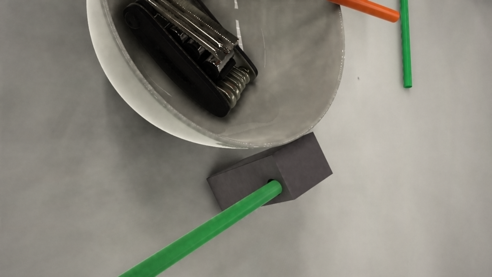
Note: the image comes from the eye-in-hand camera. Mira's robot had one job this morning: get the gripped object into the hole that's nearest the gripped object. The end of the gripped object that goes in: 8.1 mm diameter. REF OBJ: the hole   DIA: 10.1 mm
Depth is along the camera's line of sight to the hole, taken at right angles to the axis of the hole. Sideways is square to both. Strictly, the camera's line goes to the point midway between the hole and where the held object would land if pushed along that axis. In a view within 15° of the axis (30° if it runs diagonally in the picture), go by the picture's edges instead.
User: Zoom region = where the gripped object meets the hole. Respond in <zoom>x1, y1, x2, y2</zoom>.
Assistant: <zoom>230, 140, 330, 240</zoom>
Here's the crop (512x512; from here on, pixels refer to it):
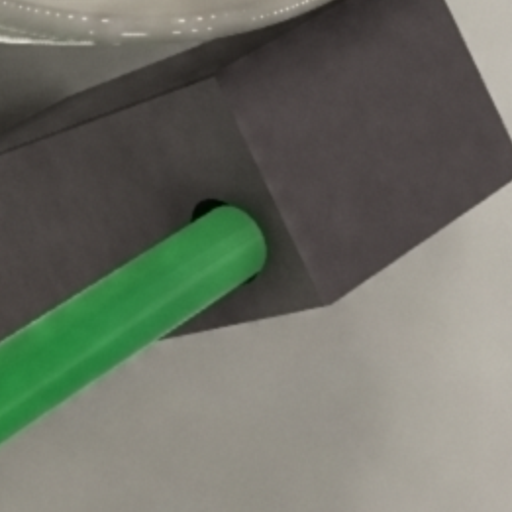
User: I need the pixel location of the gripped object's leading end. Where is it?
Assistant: (235, 240)
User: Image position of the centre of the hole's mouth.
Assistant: (225, 241)
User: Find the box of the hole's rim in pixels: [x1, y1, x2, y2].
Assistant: [190, 198, 260, 284]
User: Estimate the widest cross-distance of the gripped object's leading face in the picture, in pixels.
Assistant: 77 px
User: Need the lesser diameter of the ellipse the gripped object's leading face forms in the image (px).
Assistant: 52 px
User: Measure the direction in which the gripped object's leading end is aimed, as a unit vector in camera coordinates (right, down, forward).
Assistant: [0.65, -0.31, 0.69]
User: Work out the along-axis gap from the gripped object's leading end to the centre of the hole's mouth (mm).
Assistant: 0.6 mm
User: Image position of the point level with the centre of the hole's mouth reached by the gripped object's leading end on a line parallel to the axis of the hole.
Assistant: (239, 238)
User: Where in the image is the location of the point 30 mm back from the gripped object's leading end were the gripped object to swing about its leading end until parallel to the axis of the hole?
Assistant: (29, 370)
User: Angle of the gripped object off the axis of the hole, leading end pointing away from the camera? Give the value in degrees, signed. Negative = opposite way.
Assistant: 7
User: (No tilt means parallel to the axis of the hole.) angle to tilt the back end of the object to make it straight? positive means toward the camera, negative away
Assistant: -7°
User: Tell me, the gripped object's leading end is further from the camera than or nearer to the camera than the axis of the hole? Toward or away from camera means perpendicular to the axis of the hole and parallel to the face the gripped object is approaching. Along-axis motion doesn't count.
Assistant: nearer
